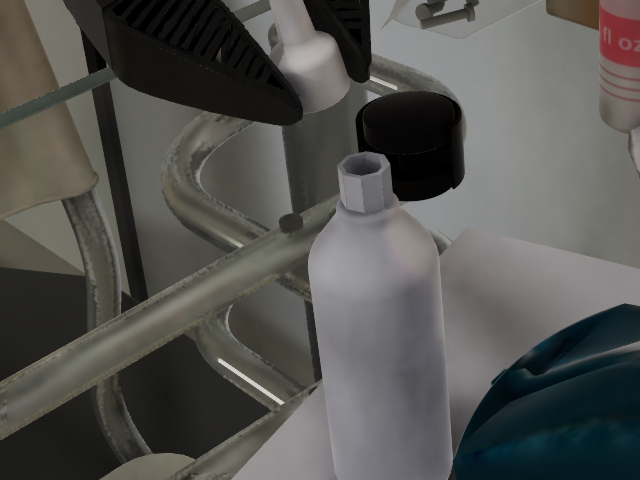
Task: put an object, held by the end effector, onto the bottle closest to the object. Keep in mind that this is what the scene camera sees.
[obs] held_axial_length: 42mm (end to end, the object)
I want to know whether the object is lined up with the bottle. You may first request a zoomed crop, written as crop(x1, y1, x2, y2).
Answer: crop(160, 0, 480, 320)
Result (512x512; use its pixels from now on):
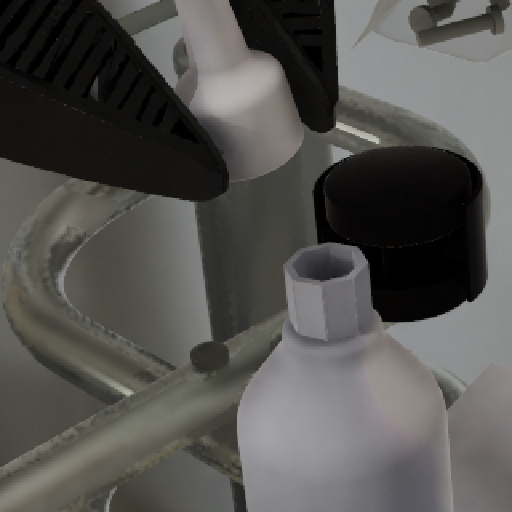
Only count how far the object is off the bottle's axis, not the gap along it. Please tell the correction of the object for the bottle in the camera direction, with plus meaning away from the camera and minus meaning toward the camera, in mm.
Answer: +2.9 mm
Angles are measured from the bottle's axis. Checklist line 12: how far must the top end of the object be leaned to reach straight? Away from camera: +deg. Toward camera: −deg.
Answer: 4°
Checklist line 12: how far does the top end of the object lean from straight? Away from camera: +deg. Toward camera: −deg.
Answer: -4°
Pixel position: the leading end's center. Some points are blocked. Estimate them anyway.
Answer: (249, 151)
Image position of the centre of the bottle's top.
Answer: (325, 263)
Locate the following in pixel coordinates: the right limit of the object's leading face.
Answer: (305, 136)
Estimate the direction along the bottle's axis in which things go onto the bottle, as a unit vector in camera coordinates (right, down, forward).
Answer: [0.11, 0.83, 0.55]
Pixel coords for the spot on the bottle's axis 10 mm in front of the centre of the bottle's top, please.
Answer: (320, 213)
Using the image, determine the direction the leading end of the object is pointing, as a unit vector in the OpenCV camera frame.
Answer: [0.26, 0.77, 0.59]
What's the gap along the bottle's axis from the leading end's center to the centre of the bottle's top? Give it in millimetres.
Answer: 24.8 mm
